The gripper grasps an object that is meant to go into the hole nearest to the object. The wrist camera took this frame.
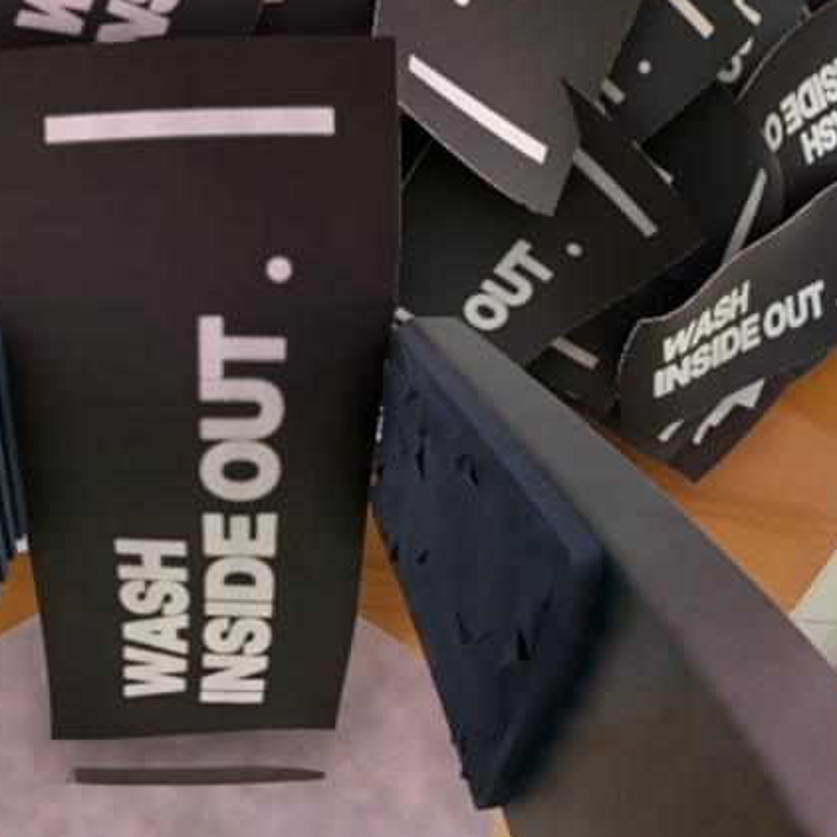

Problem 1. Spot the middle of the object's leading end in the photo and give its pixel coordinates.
(193, 738)

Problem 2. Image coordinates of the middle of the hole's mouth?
(195, 776)

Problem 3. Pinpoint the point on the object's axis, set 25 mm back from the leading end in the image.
(192, 602)

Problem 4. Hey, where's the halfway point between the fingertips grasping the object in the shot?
(191, 427)

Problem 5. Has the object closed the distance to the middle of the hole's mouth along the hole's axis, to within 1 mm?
No

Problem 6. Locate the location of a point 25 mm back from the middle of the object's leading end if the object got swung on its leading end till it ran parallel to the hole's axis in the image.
(196, 618)

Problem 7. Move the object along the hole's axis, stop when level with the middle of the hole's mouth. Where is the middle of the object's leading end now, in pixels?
(192, 788)

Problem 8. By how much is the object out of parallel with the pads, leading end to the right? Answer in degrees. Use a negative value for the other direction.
0

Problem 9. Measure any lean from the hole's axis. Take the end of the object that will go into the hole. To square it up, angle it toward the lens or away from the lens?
Away from the lens

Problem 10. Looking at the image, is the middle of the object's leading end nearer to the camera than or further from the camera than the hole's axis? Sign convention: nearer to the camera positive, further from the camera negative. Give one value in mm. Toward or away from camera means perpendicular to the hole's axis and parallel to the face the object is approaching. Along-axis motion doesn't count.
+2

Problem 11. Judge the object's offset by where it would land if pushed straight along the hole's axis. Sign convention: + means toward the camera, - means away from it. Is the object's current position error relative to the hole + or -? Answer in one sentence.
The error is +.
